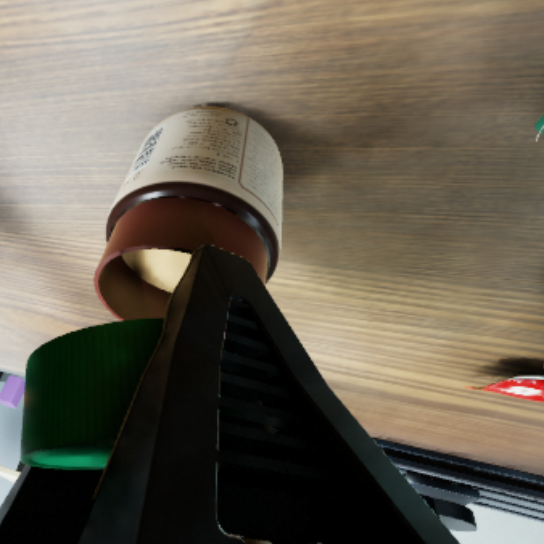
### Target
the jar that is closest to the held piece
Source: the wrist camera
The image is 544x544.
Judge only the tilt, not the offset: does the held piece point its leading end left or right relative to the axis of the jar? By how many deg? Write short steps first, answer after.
Leading end at x=141, y=365
10 mm back along its center line: x=144, y=400
If it were straight, that would be at x=132, y=397
The difference has a component of 12.4 px right
At about 3.54 px/mm, that's 12.4 / 3.54 = 3.5 mm
Its rear end leans asin(3.5 / 10) = 20° that way, so its leading end points left
Answer: 20° left

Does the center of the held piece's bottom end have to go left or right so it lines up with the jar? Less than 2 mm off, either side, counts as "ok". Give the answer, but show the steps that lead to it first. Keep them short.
Leading end at x=141, y=365, jar at x=173, y=303
Gap along the axis ≈ 26.3 mm
Pushed straight on, it lands at x=161, y=295
Its miss has a component of 13.5 px left
Scale that way ≈ 2.91 px/mm
Offset = 13.5 / 2.91 = 4.6 mm
Answer: right

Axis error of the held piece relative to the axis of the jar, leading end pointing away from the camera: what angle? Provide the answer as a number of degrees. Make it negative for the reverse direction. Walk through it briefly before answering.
If it were straight, the held piece would be seen about 67° from end-on
It's seen about 72° from end-on
Its rear end leans 72 - 67 = 5° away from the camera, so its leading end points towards the camera
Answer: -5

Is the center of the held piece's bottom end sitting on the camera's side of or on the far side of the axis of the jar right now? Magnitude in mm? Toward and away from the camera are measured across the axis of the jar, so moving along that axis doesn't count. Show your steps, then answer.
Leading end at x=141, y=365, jar at x=173, y=303
Gap along the axis ≈ 26.3 mm
Pushed straight on, it lands at x=161, y=295
Its miss has a component of 4.6 px towards the camera
Scale that way ≈ 1.58 px/mm
Offset = 4.6 / 1.58 = 2.9 mm
Answer: 2.9 mm to the camera's side

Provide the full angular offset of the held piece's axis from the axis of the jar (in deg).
21

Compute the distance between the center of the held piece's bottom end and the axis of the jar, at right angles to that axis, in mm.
5.5
